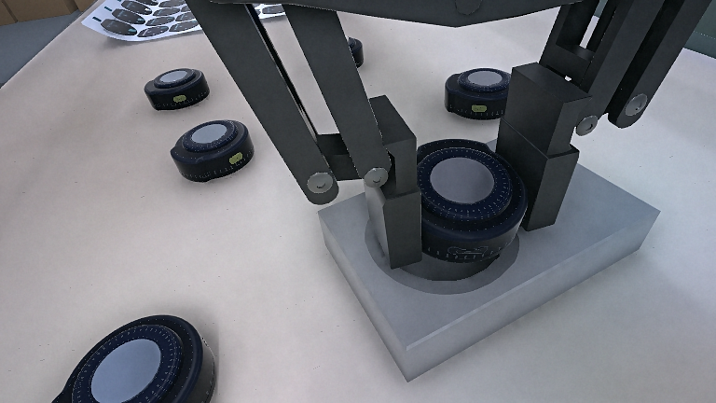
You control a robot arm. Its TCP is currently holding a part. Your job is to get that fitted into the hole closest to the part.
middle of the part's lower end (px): [454, 209]
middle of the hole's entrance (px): [438, 228]
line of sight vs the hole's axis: 44 degrees
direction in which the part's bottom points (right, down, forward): [0.07, 0.63, 0.77]
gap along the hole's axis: 5 mm
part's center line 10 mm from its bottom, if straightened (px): [457, 178]
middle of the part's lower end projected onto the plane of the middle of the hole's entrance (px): [453, 223]
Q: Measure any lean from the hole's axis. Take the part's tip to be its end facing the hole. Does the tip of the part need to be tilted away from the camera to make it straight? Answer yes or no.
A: no
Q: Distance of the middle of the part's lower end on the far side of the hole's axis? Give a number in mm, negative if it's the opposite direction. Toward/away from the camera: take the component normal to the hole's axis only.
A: +2
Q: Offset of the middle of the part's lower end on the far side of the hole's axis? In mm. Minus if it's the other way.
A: +2
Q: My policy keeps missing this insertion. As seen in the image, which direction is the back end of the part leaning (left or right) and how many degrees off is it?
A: Right, 4 degrees
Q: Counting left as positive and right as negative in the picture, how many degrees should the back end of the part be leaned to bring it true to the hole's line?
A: 4°
